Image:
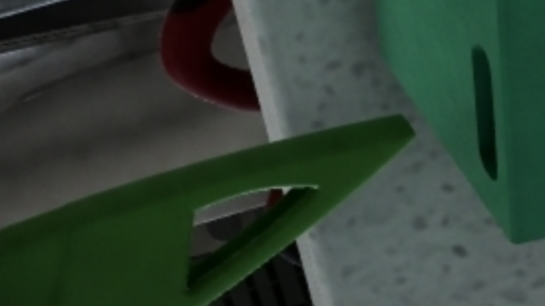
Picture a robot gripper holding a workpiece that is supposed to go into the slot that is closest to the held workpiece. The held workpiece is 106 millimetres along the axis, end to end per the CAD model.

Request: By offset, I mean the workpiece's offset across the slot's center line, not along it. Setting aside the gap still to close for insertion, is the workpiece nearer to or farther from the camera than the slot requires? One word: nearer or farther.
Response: farther
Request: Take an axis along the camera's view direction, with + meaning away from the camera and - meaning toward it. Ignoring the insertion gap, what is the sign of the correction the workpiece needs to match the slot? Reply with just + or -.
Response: -
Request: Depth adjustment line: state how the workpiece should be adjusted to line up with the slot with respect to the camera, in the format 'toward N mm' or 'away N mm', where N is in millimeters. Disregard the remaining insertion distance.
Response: toward 2.6 mm
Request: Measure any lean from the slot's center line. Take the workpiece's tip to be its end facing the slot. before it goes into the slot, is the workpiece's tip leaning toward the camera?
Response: yes
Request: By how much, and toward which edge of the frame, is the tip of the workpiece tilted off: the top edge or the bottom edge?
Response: 14° toward the top edge
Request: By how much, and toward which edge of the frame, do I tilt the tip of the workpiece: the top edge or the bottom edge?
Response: 14° toward the bottom edge
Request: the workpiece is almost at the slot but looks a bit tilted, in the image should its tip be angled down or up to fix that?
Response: its tip should be angled down.
